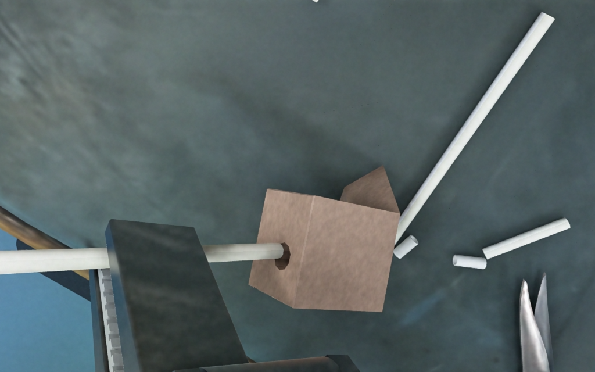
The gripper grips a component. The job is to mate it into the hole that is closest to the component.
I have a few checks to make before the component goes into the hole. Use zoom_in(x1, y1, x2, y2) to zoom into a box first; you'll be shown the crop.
zoom_in(200, 210, 300, 310)
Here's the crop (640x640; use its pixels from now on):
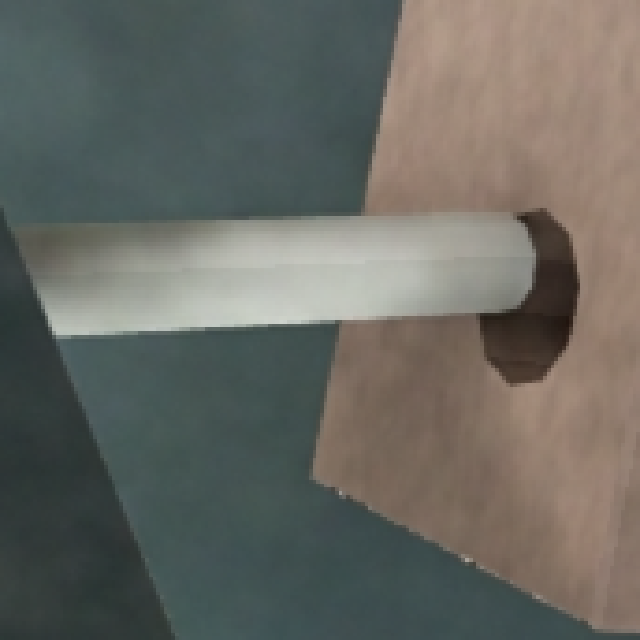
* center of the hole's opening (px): x=527, y=297
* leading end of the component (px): x=503, y=261
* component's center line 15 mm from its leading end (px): x=272, y=271
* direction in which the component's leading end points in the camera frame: [0.74, 0.06, 0.67]
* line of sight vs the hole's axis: 56 degrees

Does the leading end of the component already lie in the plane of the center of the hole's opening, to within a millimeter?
yes
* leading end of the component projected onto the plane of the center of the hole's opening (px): x=513, y=262
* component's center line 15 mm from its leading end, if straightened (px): x=256, y=231
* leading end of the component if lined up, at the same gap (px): x=516, y=295

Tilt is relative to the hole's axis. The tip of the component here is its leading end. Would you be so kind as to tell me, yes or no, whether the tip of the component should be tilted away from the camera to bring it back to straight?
No

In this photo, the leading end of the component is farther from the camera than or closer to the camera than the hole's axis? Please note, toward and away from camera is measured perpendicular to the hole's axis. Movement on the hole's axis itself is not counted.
farther

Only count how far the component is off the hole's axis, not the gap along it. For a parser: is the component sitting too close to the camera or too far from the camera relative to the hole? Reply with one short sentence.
It is too far from the camera.

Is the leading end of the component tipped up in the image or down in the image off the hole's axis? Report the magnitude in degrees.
7 degrees up
